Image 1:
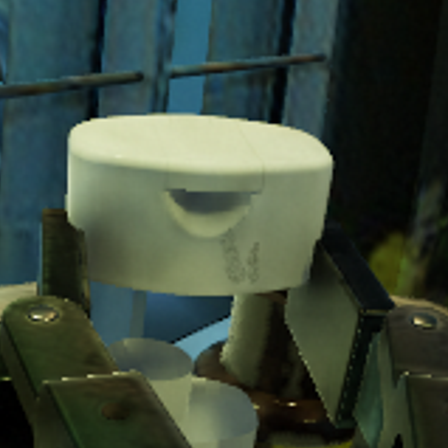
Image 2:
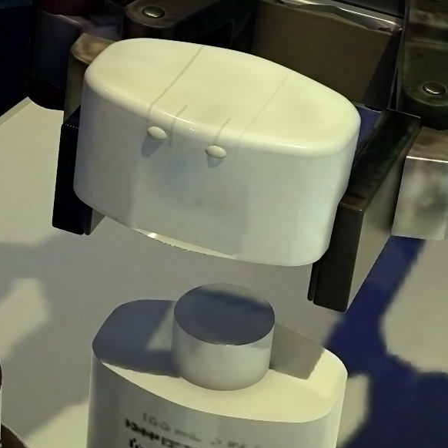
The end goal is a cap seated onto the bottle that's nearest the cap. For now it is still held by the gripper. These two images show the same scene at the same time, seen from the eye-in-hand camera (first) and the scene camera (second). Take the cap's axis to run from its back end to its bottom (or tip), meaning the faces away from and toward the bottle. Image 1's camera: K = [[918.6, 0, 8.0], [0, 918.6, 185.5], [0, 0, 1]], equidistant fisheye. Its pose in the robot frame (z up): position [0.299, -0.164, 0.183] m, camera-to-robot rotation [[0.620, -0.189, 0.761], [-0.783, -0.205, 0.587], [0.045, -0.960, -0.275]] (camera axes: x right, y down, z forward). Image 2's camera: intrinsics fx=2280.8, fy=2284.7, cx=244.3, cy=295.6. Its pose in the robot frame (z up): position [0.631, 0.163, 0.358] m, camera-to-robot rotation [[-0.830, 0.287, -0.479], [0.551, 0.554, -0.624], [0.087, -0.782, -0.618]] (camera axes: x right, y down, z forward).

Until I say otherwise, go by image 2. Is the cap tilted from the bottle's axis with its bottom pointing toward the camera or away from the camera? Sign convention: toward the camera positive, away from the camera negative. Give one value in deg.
4.5
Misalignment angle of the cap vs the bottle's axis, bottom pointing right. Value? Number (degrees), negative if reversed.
-2.6
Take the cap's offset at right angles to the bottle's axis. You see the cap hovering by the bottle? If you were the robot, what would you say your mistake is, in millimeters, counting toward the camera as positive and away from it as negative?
-3 mm
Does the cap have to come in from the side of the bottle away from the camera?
Yes
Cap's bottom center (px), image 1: (190, 258)
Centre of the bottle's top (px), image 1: (147, 358)
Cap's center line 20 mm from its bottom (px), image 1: (200, 155)
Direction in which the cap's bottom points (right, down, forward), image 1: [-0.02, 0.93, 0.36]
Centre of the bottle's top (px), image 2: (224, 313)
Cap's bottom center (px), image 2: (206, 206)
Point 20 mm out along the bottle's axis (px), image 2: (234, 223)
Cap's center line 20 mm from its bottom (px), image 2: (221, 105)
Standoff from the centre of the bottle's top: 21 mm
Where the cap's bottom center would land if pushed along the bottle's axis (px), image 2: (196, 301)
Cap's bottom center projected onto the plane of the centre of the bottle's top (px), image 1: (177, 361)
